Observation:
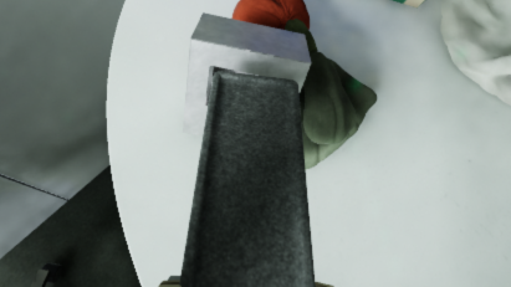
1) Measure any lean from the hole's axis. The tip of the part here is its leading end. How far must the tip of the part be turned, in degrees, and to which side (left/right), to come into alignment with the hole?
1.7 degrees, right
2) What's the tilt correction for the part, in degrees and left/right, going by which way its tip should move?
1.7° right
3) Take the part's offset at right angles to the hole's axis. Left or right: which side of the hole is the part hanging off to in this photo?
right
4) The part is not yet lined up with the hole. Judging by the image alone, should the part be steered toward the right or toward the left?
Toward the left
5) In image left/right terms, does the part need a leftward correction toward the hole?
Yes
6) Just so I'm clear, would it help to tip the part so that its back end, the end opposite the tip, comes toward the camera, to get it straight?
Yes
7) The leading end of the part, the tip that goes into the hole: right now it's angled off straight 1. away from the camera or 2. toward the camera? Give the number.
2
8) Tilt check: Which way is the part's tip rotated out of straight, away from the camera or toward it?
The tip is rotated 13.6° toward the camera.
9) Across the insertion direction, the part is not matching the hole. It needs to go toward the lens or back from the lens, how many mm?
Back from the lens, 15.4 mm.
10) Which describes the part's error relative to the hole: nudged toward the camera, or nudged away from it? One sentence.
It's nudged toward the camera.
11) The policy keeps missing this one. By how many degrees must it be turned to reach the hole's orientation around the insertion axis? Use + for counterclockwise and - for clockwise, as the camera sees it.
-3.2°
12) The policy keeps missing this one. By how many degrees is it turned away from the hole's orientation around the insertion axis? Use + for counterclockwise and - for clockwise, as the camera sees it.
3.2°
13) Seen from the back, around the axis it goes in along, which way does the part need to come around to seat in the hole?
Clockwise
